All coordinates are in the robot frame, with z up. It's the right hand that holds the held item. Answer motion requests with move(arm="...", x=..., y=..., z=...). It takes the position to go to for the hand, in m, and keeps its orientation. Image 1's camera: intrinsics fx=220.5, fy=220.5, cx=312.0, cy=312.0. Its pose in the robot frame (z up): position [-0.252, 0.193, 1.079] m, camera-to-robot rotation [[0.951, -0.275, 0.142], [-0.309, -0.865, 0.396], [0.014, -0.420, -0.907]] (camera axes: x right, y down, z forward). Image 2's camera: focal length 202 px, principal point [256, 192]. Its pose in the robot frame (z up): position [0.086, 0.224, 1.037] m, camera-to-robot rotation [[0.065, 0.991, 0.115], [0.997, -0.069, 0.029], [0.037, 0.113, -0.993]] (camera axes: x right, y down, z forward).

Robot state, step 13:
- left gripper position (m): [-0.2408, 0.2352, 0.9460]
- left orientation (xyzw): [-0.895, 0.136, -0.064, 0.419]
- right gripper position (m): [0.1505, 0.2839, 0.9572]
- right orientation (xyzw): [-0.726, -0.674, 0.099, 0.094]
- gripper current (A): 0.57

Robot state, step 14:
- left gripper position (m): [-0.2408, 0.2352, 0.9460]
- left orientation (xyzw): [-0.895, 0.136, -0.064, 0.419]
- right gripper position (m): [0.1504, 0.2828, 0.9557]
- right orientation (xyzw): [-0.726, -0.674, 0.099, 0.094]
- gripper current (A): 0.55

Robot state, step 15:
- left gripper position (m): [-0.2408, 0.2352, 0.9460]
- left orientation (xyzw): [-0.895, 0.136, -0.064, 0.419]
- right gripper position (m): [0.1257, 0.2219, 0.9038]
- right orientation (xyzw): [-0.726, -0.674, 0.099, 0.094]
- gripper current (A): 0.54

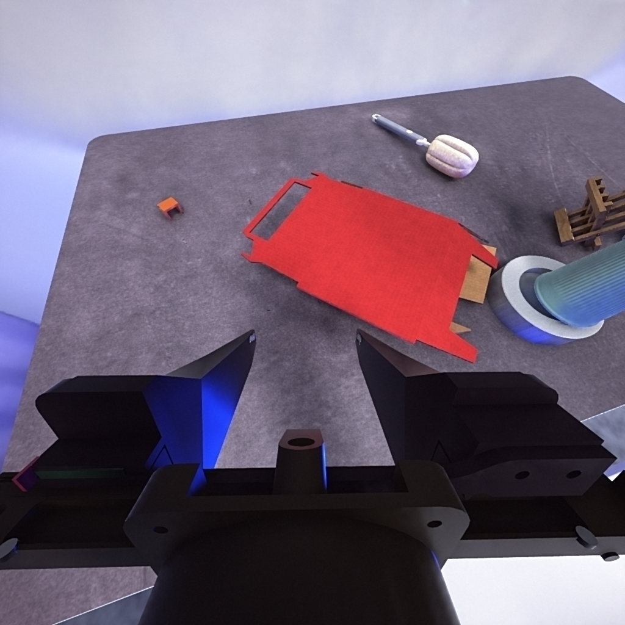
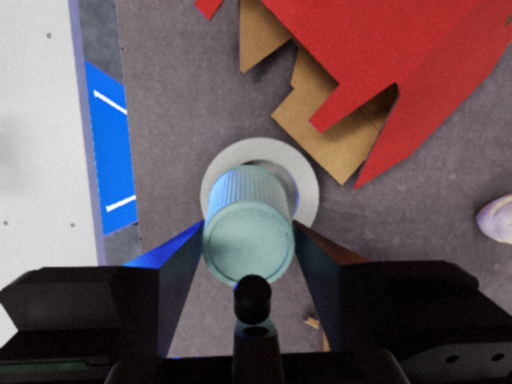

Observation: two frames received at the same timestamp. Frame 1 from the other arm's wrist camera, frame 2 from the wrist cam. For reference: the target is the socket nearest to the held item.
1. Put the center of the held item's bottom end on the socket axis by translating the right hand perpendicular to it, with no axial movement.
move(arm="right", x=0.1212, y=0.2361, z=0.9038)

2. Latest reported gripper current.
0.54 A
